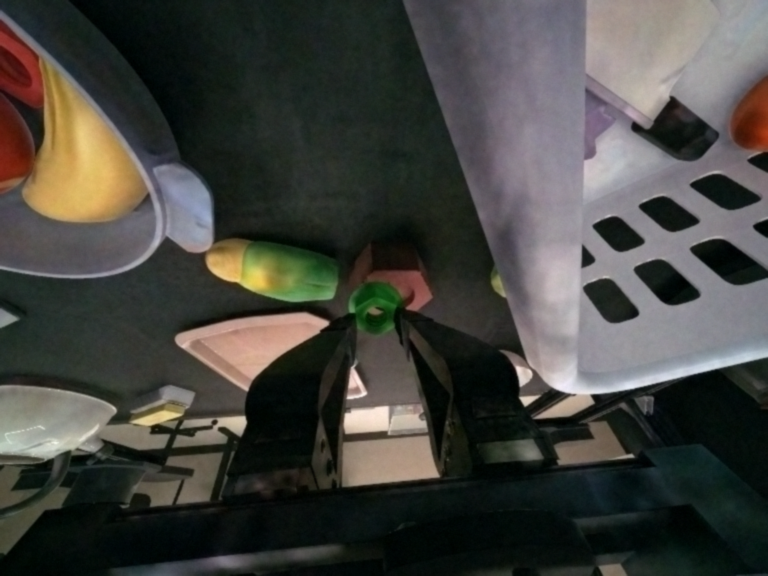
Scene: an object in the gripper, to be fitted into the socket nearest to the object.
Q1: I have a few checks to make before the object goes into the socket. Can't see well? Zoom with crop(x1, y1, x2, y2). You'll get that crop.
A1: crop(300, 220, 450, 370)
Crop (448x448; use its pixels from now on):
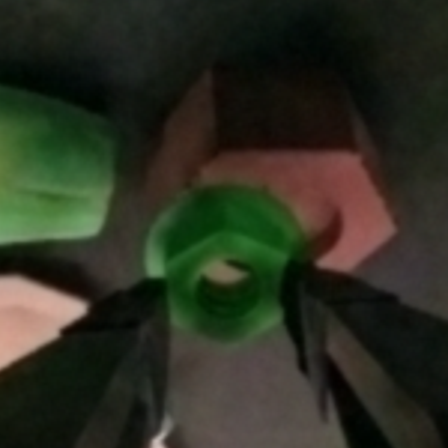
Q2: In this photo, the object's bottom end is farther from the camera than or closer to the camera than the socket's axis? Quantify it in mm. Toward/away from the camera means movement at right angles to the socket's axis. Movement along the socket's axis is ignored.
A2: 22.6 mm closer
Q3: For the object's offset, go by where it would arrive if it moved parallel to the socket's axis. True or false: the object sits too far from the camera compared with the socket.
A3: False
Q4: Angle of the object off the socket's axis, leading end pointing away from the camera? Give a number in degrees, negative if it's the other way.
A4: 22
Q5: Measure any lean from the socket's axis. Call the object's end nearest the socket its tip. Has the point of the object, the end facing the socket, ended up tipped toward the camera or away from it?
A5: Away from it
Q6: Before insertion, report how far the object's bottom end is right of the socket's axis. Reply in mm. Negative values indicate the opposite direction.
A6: -11.5
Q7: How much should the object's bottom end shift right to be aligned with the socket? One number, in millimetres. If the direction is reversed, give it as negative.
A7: 11.5
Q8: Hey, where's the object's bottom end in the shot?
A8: x=226, y=255
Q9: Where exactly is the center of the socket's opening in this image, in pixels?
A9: x=275, y=232
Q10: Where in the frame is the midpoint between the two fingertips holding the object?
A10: x=220, y=280
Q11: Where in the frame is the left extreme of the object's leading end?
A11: x=145, y=265
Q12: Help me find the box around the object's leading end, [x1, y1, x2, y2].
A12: [144, 182, 305, 322]
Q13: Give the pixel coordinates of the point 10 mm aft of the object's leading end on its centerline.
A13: x=228, y=281
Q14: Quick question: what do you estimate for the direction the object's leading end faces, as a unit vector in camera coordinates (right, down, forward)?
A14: [-0.07, -0.44, 0.90]
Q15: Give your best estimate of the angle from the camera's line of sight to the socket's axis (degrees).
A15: 50
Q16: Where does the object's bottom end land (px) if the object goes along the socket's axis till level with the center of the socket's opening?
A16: x=219, y=173
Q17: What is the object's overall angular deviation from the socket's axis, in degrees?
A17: 22
